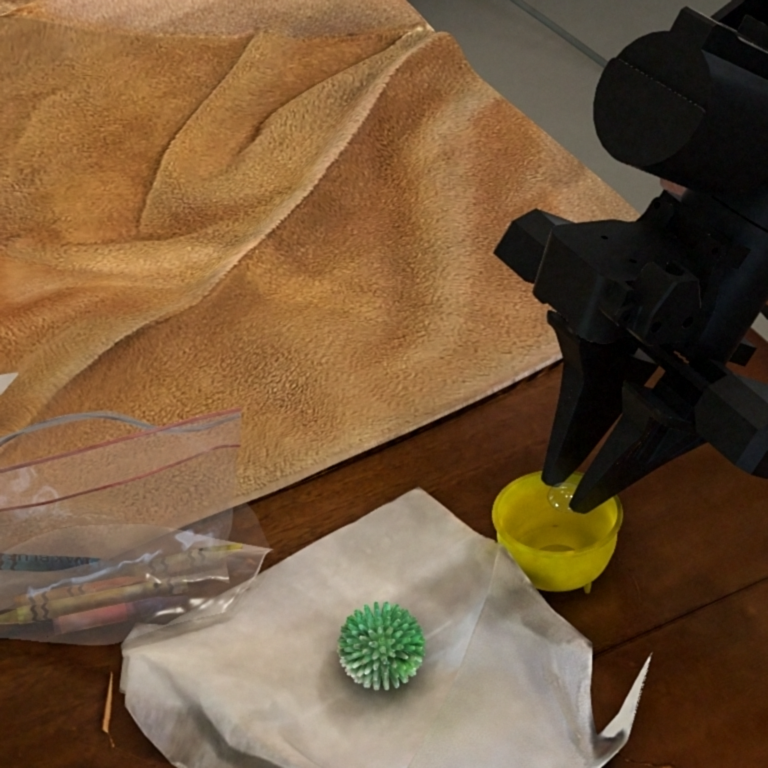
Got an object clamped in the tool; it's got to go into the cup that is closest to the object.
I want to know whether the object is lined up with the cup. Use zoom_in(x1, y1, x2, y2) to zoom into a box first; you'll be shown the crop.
zoom_in(480, 400, 720, 640)
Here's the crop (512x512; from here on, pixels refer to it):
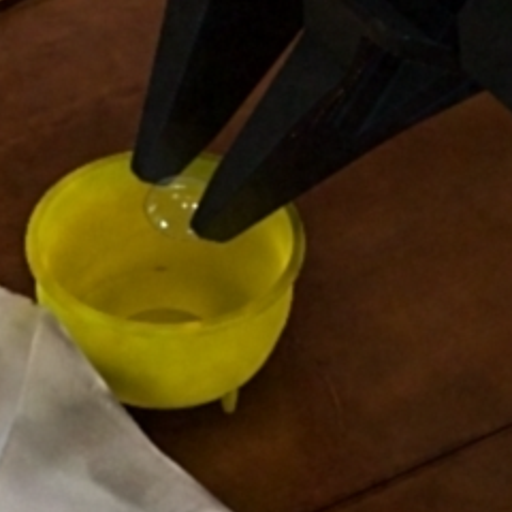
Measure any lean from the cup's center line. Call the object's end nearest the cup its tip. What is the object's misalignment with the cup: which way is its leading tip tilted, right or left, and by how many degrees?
Left, 7 degrees
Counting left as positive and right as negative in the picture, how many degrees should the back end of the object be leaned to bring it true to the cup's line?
7°
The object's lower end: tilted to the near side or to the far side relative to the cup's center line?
near side
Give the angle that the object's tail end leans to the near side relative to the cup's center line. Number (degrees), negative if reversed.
-7
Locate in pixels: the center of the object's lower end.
[184, 219]
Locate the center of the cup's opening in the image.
[164, 236]
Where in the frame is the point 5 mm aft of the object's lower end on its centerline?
[187, 201]
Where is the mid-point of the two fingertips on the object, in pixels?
[182, 212]
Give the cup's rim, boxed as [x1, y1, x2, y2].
[38, 154, 292, 322]
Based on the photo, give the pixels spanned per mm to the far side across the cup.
3.1
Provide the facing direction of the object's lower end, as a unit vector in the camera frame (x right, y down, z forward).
[-0.08, 0.84, 0.54]
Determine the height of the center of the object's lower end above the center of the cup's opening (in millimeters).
3.7 mm
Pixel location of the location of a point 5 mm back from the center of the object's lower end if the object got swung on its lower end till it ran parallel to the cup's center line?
[184, 202]
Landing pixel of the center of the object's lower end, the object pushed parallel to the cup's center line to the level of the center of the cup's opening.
[184, 232]
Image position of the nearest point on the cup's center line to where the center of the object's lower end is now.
[164, 224]
